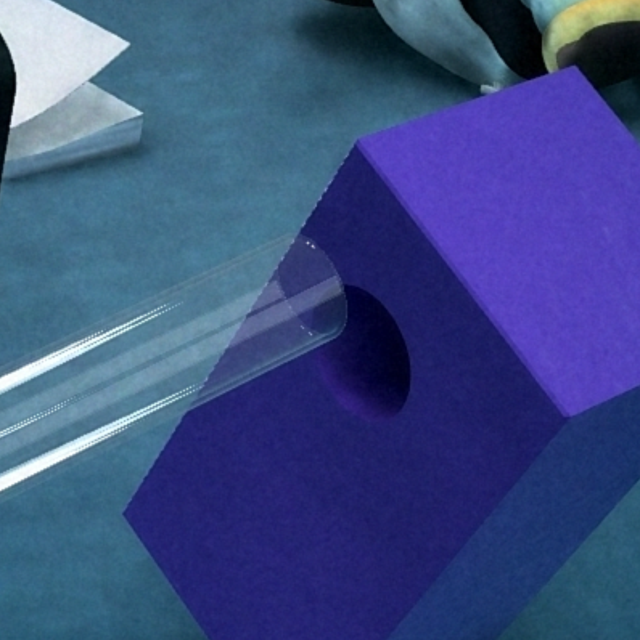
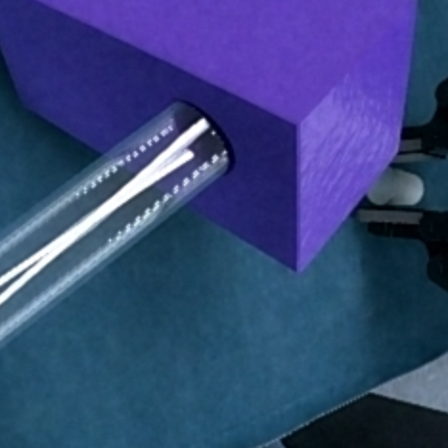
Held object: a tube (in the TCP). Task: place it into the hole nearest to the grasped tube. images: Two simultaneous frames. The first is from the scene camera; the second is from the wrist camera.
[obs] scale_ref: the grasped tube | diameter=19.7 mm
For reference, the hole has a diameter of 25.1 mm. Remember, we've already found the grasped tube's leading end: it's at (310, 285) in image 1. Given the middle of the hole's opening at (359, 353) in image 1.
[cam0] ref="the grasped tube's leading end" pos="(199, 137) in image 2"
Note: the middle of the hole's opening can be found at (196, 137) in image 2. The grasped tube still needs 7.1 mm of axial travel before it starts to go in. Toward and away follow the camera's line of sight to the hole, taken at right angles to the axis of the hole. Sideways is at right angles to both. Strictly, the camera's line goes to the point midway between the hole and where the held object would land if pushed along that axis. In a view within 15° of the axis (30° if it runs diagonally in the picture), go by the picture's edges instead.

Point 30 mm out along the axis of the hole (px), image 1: (229, 406)
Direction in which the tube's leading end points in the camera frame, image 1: [0.77, -0.38, 0.51]
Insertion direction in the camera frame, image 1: [0.74, -0.30, 0.61]
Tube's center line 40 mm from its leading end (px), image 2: (63, 241)
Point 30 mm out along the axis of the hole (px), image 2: (116, 214)
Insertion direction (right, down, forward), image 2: [0.65, -0.62, 0.44]
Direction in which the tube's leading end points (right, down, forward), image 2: [0.74, -0.57, 0.35]
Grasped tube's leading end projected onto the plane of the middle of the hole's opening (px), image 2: (218, 119)
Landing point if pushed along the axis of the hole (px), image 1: (340, 274)

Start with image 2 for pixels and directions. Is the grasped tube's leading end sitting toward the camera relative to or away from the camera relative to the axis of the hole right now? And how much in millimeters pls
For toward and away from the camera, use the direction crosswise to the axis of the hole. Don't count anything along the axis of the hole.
Toward, 14.4 mm

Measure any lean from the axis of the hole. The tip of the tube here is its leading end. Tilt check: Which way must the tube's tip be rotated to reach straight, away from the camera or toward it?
The tip must be rotated 5° away from the camera.

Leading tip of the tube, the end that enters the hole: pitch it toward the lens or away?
Away

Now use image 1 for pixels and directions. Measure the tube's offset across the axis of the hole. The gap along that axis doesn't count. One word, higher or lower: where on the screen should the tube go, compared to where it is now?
lower

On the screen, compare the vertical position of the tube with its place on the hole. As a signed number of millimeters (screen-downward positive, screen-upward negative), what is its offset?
-14.0 mm
